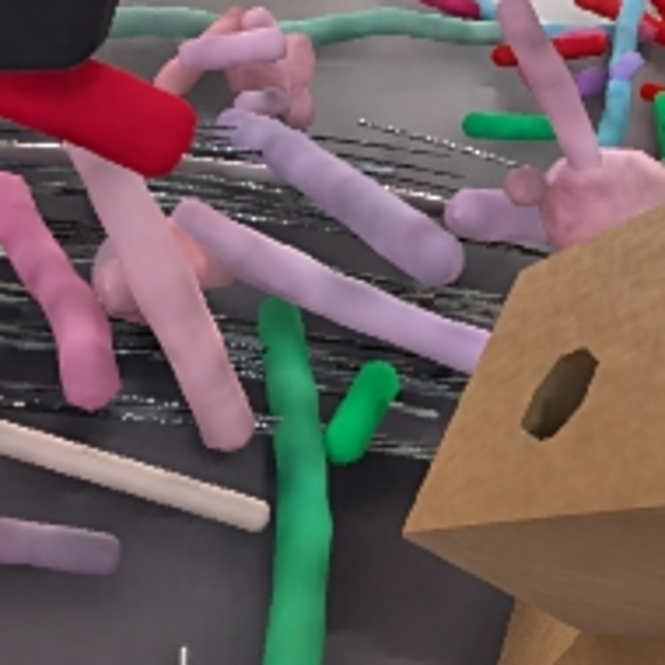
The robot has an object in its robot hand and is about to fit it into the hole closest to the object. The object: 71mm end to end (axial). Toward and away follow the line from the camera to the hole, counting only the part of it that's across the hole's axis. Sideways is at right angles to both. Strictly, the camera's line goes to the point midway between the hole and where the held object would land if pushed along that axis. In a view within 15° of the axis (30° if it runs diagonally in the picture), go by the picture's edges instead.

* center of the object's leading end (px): x=189, y=149
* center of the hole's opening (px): x=557, y=394
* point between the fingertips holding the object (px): x=4, y=51
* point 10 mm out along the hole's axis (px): x=457, y=329
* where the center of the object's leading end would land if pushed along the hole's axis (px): x=559, y=378
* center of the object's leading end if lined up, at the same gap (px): x=180, y=163
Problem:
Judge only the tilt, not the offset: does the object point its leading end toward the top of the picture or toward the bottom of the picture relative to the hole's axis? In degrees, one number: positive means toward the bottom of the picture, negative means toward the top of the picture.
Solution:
-4
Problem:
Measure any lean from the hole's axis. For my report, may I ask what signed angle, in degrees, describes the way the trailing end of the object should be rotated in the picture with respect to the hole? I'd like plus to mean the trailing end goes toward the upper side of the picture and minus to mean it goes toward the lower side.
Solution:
+4°
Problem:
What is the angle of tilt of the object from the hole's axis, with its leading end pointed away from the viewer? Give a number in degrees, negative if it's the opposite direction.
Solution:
-2
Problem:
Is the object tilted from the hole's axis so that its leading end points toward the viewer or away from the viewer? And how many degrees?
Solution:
toward, 2 degrees
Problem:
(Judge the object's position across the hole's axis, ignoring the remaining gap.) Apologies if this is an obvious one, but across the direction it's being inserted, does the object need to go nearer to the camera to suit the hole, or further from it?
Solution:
nearer
